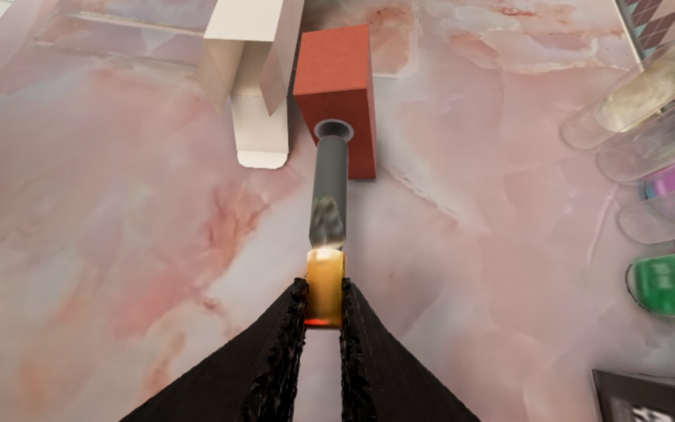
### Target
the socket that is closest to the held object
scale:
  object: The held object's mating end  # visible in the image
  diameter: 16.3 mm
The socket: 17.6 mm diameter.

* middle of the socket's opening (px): [333, 132]
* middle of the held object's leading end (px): [332, 145]
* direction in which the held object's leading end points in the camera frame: [0.04, -0.89, 0.46]
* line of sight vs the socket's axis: 53 degrees
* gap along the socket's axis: 11.1 mm
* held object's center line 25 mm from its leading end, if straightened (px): [329, 189]
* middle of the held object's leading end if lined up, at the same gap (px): [332, 149]
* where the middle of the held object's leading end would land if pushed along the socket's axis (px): [334, 128]
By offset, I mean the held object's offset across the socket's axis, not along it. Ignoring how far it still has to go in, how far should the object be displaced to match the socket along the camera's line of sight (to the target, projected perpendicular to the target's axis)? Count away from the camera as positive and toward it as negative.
+3.6 mm
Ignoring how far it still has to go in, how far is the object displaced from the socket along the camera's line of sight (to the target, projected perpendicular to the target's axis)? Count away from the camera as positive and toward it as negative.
-3.6 mm
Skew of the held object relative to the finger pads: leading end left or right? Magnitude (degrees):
0 degrees
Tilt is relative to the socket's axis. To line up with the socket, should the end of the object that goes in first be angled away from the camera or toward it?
toward
